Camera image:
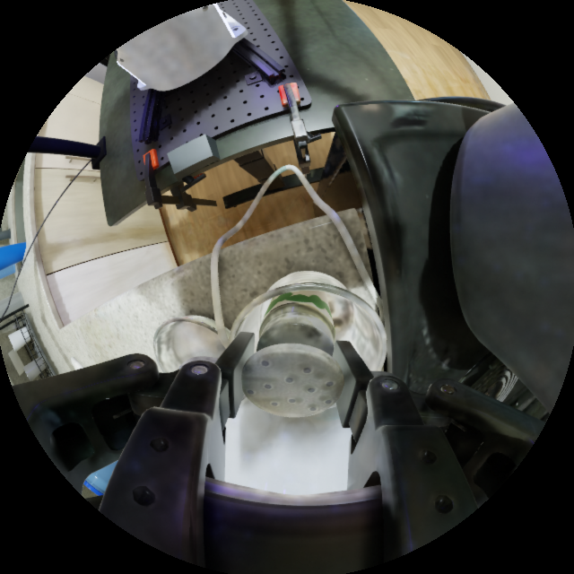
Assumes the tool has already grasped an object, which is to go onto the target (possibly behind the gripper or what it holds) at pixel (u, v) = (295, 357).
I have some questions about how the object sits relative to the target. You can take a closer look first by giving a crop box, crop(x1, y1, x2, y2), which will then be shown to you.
crop(180, 200, 400, 420)
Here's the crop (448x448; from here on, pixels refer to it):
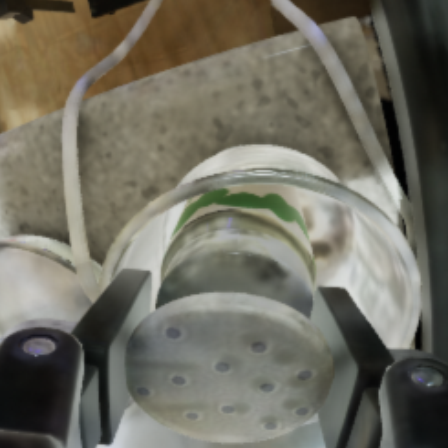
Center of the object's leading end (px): (228, 369)
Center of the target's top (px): (234, 321)
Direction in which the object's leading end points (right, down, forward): [0.07, -0.35, 0.93]
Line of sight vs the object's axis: 47 deg
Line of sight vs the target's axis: 38 deg
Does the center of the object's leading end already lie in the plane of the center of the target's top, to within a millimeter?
No
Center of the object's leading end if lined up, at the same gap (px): (226, 397)
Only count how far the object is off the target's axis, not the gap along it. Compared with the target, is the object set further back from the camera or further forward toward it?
Further forward
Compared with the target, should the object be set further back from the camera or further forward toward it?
Further back
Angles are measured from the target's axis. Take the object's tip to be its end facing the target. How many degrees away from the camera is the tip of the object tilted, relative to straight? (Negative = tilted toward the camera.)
-3°
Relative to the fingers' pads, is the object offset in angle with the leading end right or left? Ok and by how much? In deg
Right, 1 deg
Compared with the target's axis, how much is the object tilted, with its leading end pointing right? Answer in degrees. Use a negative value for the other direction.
-1
